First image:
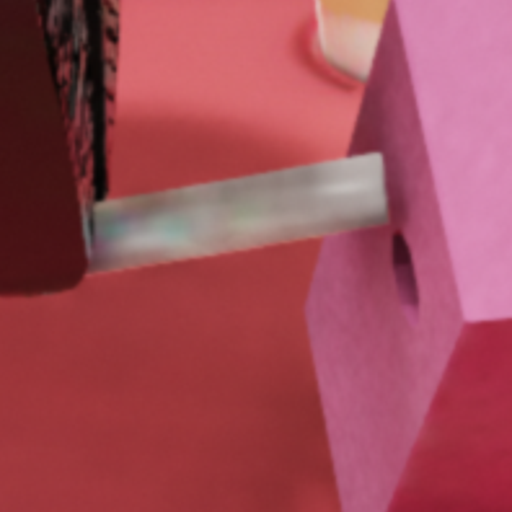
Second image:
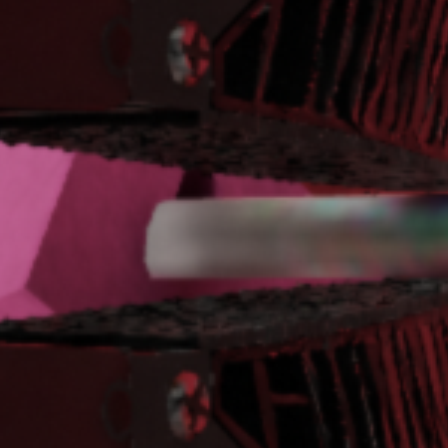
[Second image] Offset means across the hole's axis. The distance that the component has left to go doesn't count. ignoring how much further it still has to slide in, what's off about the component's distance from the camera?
it's too close
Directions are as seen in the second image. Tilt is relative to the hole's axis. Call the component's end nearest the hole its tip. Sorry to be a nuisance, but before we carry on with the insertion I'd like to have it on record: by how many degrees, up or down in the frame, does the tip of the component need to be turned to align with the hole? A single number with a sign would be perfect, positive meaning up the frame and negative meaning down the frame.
-17°
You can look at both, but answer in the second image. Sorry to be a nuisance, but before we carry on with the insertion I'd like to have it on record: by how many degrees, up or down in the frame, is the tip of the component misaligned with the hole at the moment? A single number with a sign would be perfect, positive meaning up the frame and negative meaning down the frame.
+17°
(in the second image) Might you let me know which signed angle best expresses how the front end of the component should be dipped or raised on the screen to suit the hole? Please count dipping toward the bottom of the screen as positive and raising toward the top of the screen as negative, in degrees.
+17°
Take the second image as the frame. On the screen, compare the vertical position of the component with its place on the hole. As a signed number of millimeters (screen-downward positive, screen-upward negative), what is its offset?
+0.8 mm
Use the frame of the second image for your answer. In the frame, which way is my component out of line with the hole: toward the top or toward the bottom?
bottom
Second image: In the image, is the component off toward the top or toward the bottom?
Bottom
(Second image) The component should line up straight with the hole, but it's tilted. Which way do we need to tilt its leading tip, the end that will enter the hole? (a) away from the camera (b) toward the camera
a
